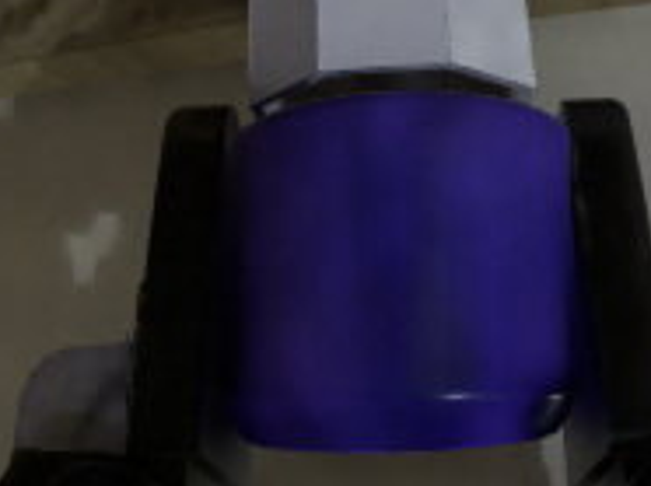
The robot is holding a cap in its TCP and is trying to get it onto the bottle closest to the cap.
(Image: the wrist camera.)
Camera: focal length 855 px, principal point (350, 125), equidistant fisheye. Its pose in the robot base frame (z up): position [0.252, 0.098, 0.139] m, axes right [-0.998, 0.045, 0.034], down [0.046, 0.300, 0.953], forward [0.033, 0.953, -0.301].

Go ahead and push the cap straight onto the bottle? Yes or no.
Yes. It's lined up and straight, so push it straight on.
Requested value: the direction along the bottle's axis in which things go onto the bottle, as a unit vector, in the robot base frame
[0.00, 0.00, -1.00]
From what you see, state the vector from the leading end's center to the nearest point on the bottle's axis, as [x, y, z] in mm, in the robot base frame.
[0.3, 0.2, 0.0]
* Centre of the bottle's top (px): (395, 115)
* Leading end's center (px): (400, 141)
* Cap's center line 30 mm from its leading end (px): (408, 429)
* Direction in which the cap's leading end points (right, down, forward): [-0.02, -0.96, 0.29]
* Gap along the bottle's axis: 3.0 mm
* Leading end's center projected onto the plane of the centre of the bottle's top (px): (398, 114)
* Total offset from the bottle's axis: 0.4 mm
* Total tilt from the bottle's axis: 1°
